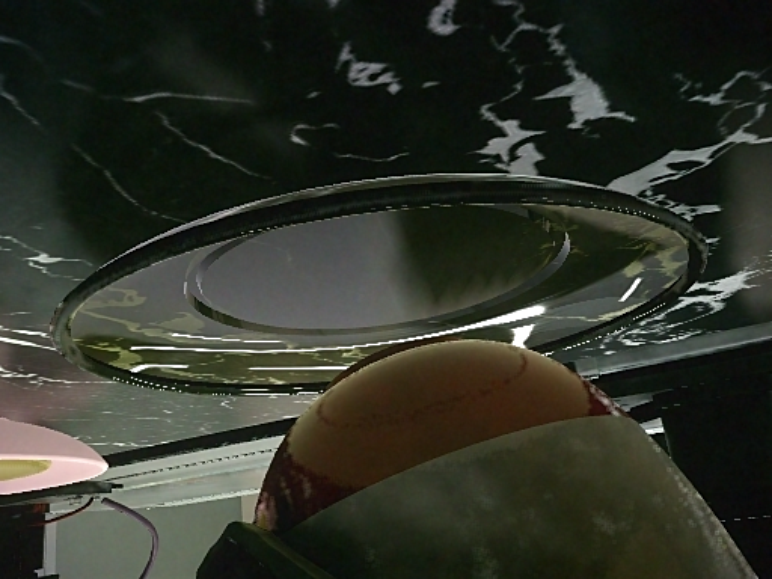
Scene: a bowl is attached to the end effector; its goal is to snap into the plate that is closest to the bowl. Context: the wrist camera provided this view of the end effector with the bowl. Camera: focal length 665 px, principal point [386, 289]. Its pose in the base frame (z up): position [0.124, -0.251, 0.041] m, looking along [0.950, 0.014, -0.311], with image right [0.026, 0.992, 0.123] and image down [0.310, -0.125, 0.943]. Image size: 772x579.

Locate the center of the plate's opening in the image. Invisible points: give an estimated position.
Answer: [386, 335]

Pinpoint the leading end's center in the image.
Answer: [398, 381]

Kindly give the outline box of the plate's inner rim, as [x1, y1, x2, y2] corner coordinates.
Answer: [64, 206, 693, 394]

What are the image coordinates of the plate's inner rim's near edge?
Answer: [368, 214]

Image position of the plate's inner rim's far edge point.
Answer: [393, 385]

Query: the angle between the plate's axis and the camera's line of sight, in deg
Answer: 76°

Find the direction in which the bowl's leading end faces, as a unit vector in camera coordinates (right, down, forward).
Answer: [-0.32, -0.80, 0.50]

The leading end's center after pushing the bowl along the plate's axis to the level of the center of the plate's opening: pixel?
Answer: [393, 343]

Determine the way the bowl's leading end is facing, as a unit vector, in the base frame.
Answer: [0.22, -0.21, -0.95]

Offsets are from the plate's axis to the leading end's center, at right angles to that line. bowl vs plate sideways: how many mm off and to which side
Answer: 1.7 mm, right

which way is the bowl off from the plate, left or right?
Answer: right

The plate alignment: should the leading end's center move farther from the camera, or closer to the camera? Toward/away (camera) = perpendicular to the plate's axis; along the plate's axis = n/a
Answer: Closer

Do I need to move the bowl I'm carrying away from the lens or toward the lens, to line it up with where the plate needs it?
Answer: I need to move it toward the lens.

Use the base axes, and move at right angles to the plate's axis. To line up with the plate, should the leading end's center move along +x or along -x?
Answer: -x

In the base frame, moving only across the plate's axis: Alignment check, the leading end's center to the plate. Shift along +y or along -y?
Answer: -y

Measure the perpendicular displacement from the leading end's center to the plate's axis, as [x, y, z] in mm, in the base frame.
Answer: [-10.0, -1.8, 0.0]

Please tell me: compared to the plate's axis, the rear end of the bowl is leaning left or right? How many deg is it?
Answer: Right, 12°

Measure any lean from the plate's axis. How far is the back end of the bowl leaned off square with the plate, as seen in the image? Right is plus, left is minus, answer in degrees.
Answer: 12°

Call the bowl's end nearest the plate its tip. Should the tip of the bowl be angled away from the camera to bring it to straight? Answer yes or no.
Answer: no

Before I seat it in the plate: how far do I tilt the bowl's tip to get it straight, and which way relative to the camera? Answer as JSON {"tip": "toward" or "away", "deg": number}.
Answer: {"tip": "toward", "deg": 13}
